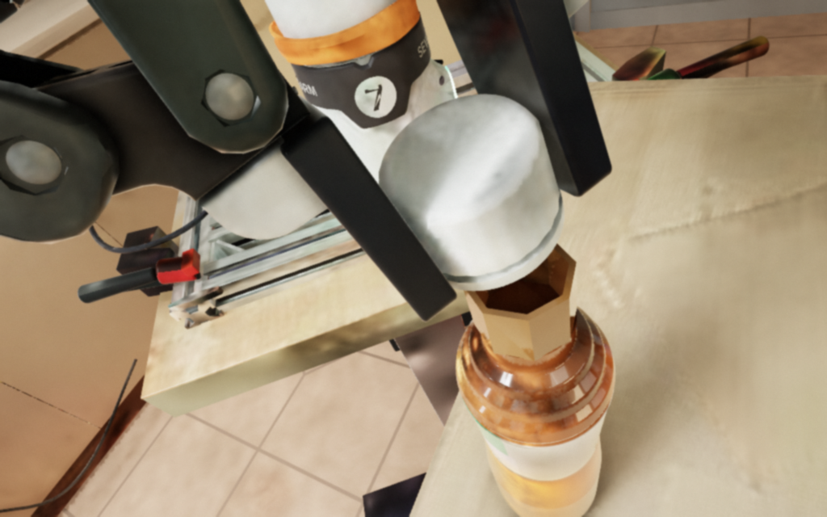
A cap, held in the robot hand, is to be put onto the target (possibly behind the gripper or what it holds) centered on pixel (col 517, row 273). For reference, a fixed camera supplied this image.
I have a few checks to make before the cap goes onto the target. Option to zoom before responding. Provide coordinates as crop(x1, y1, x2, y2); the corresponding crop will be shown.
crop(360, 40, 660, 340)
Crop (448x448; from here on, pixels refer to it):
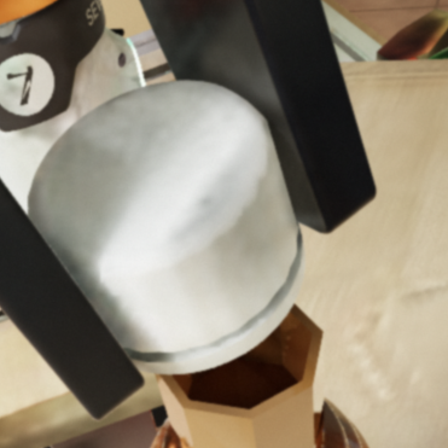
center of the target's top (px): (235, 348)
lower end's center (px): (186, 273)
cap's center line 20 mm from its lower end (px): (136, 165)
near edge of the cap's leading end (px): (204, 371)
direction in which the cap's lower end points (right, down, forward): [0.39, 0.52, 0.77]
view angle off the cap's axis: 39°
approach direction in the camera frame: [0.27, 0.64, 0.72]
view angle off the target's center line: 39°
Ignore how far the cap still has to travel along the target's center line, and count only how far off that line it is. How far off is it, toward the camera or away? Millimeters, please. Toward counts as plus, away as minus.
-1.1 mm
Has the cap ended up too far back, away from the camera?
Yes
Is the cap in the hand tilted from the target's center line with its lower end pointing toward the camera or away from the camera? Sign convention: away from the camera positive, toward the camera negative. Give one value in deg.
7
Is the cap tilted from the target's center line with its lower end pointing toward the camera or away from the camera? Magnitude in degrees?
away, 7°
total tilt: 10°
